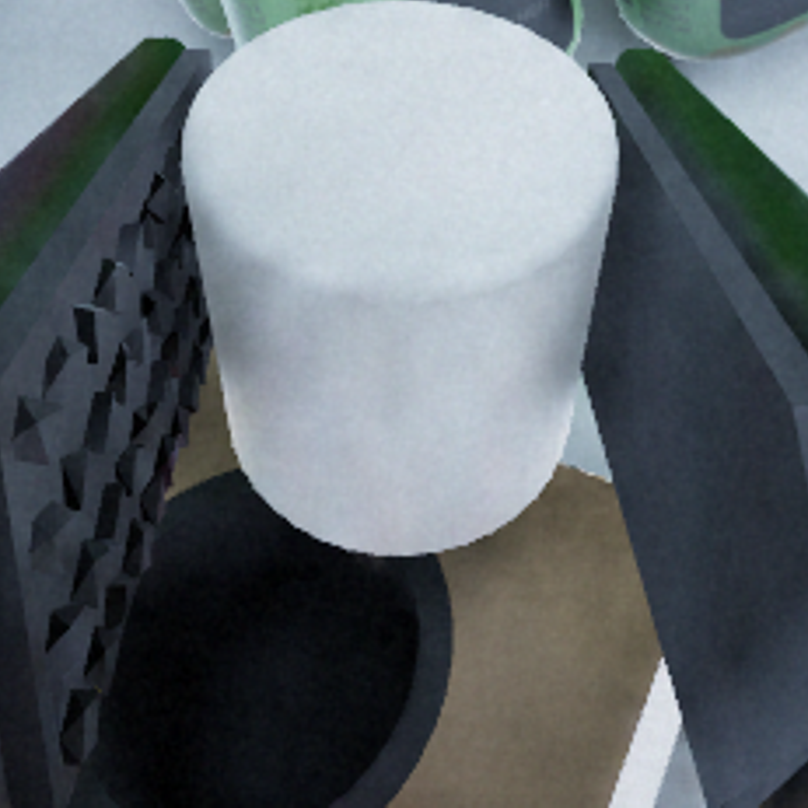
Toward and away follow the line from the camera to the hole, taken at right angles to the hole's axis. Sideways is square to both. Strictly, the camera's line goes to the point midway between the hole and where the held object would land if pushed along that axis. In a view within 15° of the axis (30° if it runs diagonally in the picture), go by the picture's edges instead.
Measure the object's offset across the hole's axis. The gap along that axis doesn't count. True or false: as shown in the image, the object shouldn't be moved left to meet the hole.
False
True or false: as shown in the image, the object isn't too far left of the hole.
True
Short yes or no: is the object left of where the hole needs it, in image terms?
No
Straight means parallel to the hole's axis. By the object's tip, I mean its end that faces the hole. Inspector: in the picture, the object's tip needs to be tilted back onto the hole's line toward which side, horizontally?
Right
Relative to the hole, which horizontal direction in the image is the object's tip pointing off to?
Left
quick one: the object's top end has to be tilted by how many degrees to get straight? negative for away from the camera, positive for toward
-6.1°
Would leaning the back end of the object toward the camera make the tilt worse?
Yes
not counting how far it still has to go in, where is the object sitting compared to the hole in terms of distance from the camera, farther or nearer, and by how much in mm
farther, 5.3 mm
